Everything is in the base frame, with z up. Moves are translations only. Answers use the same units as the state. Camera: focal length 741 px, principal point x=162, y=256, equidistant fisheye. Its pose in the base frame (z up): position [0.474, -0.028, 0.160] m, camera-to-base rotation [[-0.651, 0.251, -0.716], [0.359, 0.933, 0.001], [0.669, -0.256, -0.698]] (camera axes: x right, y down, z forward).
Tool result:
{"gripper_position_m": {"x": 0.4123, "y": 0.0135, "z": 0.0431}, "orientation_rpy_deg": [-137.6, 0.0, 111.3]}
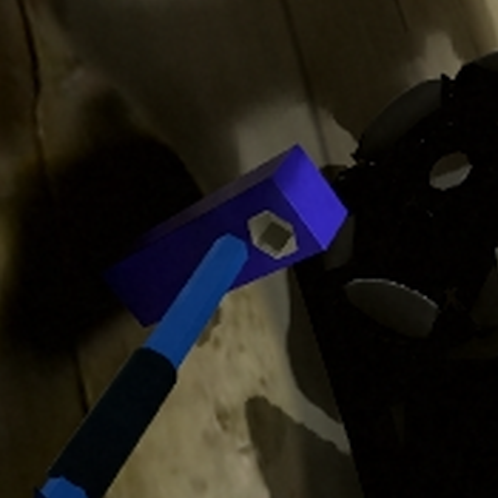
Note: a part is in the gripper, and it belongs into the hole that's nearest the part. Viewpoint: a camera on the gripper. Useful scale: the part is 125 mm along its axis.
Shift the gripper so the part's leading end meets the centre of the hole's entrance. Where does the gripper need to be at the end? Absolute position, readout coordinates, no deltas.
{"x": 0.3935, "y": 0.0144, "z": 0.0430}
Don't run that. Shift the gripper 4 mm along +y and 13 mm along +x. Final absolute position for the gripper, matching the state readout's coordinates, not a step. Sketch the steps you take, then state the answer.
Now at {"x": 0.4123, "y": 0.0135, "z": 0.0431}
Move by {"x": 0.0130, "y": 0.0040, "z": 0.0000}
x: 0.4123 + 0.0130 = 0.4253
y: 0.0135 + 0.0040 = 0.0175
z: 0.0431 + 0.0000 = 0.0431
Answer: {"x": 0.4253, "y": 0.0175, "z": 0.0431}
